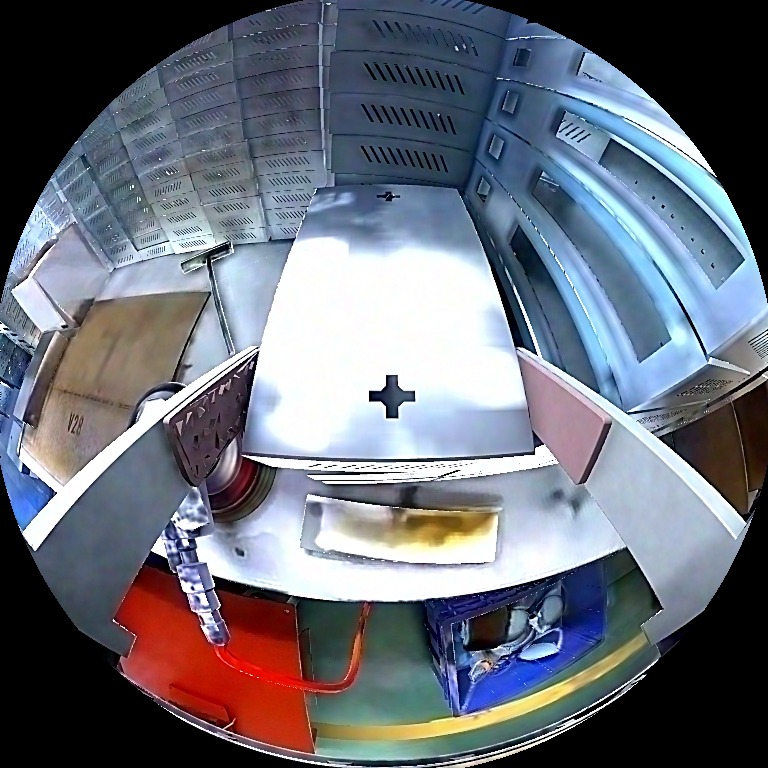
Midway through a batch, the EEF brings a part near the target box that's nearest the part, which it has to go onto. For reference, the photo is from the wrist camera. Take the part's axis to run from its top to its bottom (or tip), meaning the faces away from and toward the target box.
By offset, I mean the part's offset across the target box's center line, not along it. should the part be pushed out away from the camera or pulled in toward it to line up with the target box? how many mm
pushed out away from the camera, 5 mm

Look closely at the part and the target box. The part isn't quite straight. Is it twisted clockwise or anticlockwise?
clockwise

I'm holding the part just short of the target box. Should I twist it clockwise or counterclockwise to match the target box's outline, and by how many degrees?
Counterclockwise, 3.6 degrees.

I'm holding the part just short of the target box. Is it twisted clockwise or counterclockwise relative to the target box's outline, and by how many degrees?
Clockwise, 3.6 degrees.

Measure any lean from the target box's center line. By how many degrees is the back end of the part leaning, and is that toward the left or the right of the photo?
5.1°, toward the left.

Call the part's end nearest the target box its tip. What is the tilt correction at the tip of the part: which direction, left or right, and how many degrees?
Left, 5.1°

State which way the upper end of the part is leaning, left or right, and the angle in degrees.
Left, 5.1 degrees
